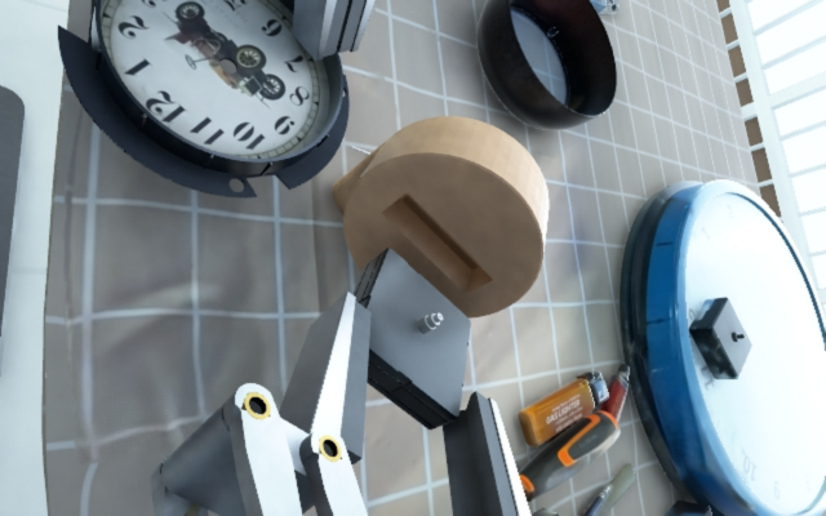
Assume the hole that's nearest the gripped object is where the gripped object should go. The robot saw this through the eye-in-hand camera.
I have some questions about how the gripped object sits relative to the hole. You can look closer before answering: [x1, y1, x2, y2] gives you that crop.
[250, 140, 550, 440]
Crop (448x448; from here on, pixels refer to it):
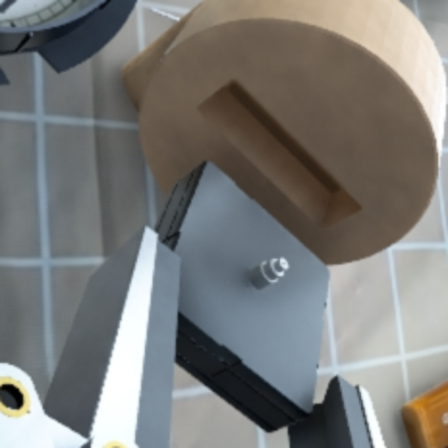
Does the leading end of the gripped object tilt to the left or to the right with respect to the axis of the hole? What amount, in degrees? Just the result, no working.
Left, 4.2°
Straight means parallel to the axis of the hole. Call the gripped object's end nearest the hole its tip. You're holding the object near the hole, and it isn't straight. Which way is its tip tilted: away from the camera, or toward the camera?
away
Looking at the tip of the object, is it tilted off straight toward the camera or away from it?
Away
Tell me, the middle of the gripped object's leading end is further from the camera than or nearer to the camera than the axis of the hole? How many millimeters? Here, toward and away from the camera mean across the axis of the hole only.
Further, 17.0 mm
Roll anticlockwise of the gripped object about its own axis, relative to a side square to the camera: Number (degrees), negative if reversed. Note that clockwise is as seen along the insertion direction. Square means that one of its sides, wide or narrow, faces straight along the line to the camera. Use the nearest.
-34.0
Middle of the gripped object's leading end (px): x=255, y=225
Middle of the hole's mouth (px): x=280, y=158
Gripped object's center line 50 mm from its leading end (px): x=221, y=352
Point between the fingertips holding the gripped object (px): x=236, y=327
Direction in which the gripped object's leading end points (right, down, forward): [0.19, -0.60, 0.78]
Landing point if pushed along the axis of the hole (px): x=266, y=196
